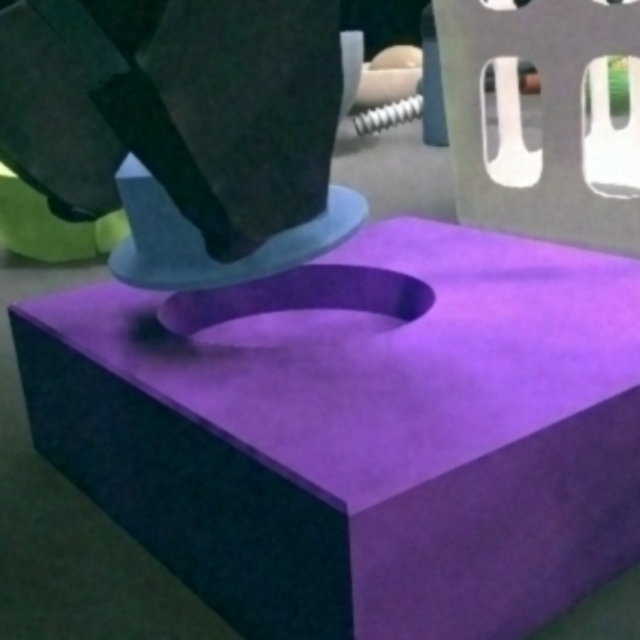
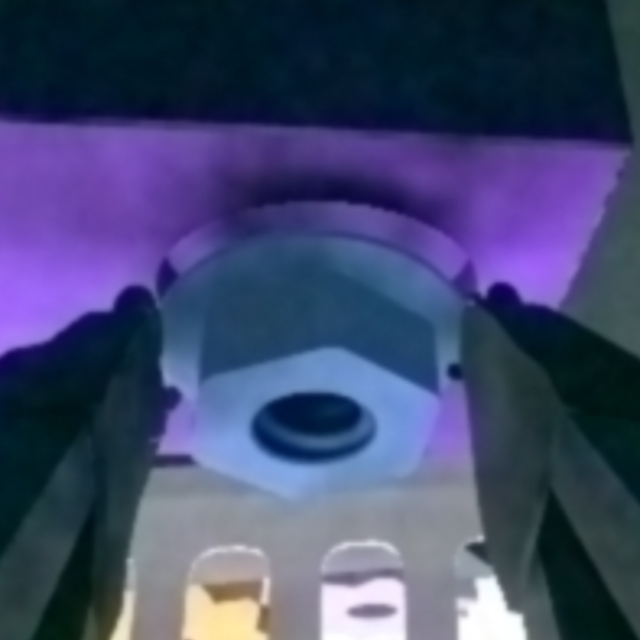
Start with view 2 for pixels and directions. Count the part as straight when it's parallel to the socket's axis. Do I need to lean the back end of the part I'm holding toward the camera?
No.

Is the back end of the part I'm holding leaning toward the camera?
Yes.

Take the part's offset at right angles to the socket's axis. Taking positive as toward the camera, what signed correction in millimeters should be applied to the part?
-8.9 mm
